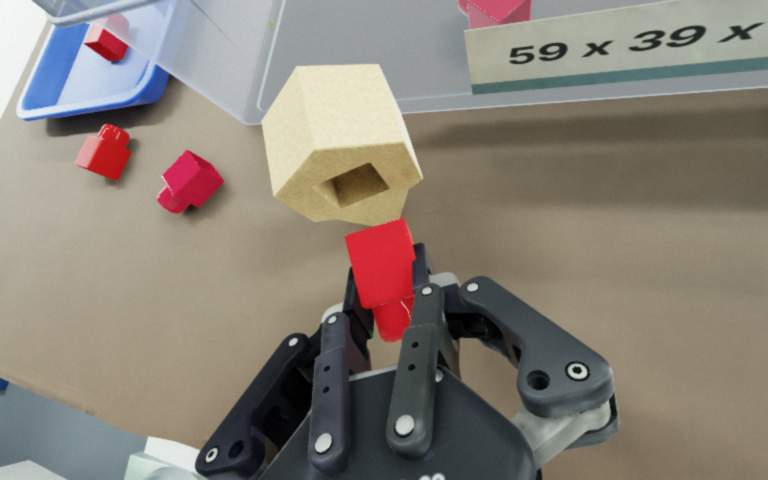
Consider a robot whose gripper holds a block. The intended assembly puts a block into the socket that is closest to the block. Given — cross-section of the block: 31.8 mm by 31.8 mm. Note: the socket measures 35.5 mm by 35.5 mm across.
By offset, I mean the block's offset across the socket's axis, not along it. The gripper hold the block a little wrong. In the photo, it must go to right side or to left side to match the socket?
Left side
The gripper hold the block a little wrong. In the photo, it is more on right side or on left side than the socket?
Right side
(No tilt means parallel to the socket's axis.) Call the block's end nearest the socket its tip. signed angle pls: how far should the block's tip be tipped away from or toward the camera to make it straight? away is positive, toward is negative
+7°
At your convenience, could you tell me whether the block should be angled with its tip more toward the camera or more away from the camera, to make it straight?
Away
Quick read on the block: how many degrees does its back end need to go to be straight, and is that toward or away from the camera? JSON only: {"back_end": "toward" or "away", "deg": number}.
{"back_end": "toward", "deg": 7}
